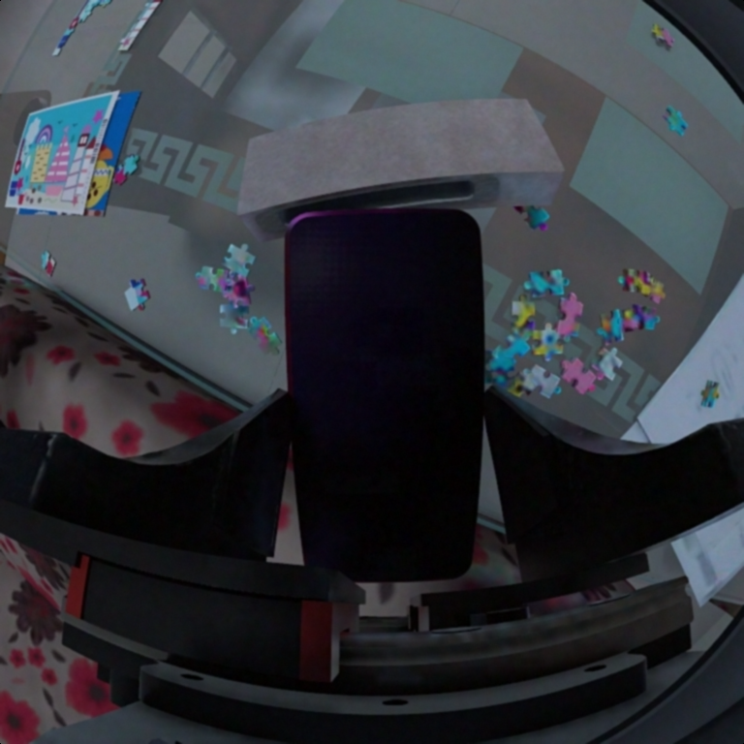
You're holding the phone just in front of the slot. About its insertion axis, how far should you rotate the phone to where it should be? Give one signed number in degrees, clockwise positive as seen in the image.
-6.5°
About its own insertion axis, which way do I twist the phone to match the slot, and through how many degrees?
Counterclockwise, through 6.5 degrees.
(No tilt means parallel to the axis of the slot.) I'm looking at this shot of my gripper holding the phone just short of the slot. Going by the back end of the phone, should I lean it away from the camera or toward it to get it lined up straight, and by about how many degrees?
Toward the camera, 18.9°
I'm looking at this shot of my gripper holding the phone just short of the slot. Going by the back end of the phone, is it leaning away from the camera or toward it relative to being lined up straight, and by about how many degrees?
Away from the camera, 18.9°
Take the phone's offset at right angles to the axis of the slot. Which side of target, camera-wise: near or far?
Far.
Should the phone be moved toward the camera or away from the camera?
toward the camera
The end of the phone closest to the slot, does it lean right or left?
It leans right.
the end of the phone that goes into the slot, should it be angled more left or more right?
left
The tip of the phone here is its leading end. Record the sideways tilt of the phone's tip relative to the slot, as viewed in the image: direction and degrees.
Right, 4.8°
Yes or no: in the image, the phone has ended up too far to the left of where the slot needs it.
No
